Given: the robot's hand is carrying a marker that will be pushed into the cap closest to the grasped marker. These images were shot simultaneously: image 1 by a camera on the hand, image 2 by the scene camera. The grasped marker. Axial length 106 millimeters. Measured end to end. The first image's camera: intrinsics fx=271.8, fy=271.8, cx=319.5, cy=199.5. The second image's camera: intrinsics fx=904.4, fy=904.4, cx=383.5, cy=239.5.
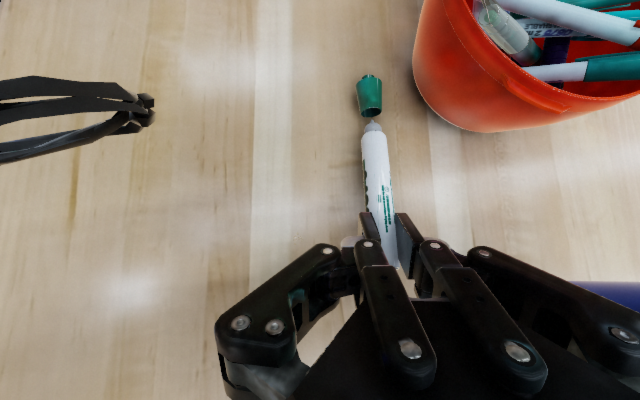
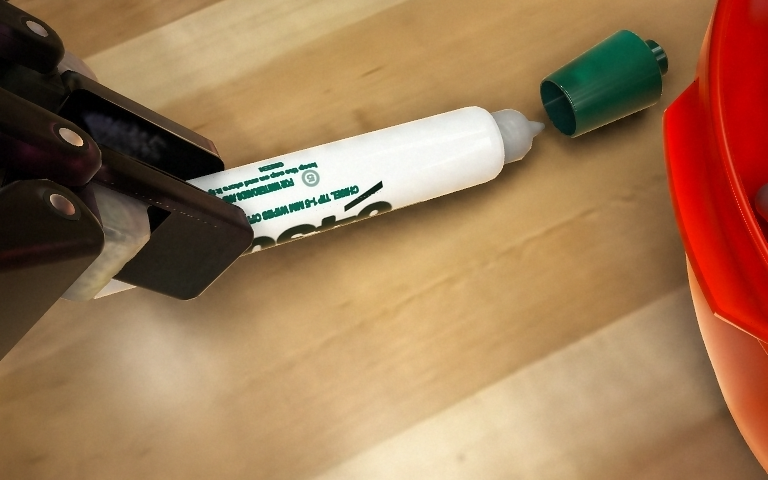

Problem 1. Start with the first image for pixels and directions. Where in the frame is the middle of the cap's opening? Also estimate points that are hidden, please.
[371, 112]

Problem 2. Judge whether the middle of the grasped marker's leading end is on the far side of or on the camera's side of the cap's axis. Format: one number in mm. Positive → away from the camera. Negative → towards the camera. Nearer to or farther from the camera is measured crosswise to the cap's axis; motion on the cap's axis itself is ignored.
2

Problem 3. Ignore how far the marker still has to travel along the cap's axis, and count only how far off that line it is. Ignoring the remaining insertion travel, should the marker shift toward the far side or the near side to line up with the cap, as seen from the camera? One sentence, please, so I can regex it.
It should shift toward the near side.

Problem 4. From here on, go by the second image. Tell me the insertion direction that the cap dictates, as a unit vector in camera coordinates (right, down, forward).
[0.87, -0.46, 0.17]

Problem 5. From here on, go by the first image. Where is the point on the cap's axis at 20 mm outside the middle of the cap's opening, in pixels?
[373, 139]

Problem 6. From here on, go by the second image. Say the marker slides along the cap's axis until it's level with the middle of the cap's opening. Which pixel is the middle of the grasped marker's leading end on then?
[559, 117]

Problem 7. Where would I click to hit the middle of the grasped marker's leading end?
[543, 125]

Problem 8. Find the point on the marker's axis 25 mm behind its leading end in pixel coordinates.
[447, 152]

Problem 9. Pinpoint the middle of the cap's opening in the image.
[558, 108]

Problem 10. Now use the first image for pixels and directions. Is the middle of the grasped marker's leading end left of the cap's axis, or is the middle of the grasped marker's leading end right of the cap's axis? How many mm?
0 mm

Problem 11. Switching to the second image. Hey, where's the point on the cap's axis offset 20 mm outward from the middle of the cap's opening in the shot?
[484, 146]

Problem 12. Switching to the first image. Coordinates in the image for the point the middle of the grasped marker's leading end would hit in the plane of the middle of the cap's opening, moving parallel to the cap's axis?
[371, 114]

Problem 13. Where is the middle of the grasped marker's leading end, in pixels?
[372, 120]

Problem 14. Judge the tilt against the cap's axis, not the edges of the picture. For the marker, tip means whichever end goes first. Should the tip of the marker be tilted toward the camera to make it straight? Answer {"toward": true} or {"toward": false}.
{"toward": true}

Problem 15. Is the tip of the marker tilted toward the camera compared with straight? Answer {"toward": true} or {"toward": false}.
{"toward": false}

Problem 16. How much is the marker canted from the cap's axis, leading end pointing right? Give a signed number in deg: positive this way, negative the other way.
0

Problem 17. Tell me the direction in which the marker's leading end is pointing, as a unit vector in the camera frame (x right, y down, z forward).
[0.01, -0.92, 0.39]
